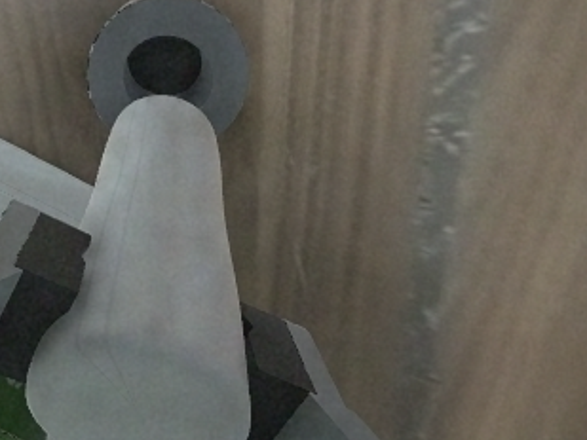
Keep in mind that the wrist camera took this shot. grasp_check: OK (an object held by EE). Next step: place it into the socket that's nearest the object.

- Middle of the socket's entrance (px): (167, 78)
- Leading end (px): (164, 138)

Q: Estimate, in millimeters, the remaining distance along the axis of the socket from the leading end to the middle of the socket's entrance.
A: Unclear from nearly end-on: about 23 to 39 mm. A look from the side would help.
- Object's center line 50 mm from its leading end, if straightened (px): (174, 232)
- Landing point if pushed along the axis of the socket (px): (161, 111)

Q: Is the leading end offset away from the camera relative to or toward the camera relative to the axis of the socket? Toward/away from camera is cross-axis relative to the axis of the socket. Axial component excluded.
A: Away

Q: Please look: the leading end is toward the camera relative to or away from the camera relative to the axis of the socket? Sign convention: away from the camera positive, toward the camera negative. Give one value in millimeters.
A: 12

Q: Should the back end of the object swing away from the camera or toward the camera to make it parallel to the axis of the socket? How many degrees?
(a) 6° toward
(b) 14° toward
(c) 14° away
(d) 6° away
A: a

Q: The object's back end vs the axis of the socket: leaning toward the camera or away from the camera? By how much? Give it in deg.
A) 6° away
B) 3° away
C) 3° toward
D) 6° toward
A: A

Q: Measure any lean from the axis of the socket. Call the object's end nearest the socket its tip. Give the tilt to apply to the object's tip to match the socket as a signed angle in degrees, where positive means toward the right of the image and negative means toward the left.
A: -6°

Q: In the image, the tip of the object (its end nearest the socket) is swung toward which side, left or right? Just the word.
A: right
